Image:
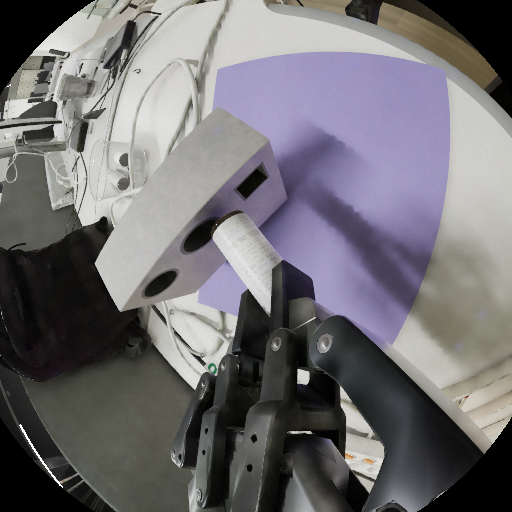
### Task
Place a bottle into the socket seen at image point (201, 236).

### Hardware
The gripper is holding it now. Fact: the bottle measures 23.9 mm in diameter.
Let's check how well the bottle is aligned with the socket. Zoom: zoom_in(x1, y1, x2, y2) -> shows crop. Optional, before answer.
zoom_in(150, 140, 340, 330)
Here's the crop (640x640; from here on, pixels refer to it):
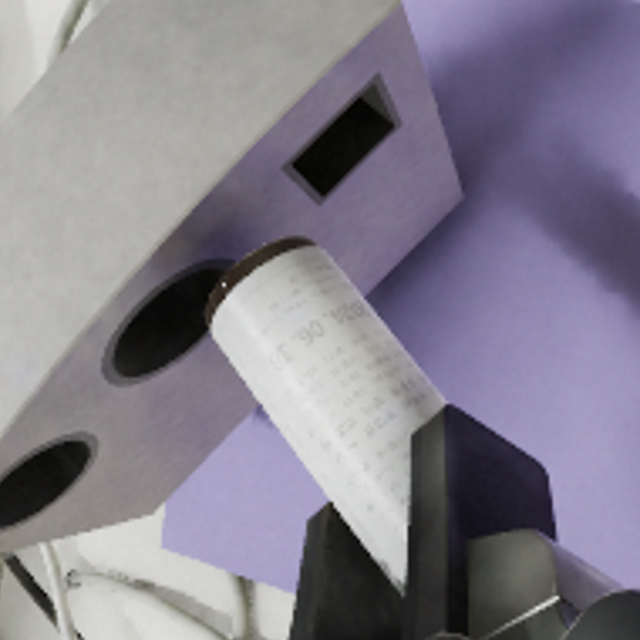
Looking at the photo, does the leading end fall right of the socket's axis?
Yes
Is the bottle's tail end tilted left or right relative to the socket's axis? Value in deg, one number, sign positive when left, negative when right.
6
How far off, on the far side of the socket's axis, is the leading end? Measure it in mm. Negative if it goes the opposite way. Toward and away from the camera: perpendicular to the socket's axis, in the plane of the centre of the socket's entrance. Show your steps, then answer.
Leading end at (259, 279), socket at (174, 324)
Gap along the axis ≈ 8.8 mm
Pushed straight in, it lands at (227, 246)
Its miss has a component of 21.8 px closer to the camera
Scale that way ≈ 2.33 px/mm
Offset = 21.8 / 2.33 = 9.4 mm
Final answer: -9.4
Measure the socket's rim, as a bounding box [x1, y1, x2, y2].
[112, 267, 232, 377]
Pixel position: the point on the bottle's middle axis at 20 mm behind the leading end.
(326, 369)
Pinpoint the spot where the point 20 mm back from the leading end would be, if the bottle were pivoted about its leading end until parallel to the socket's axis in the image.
(336, 362)
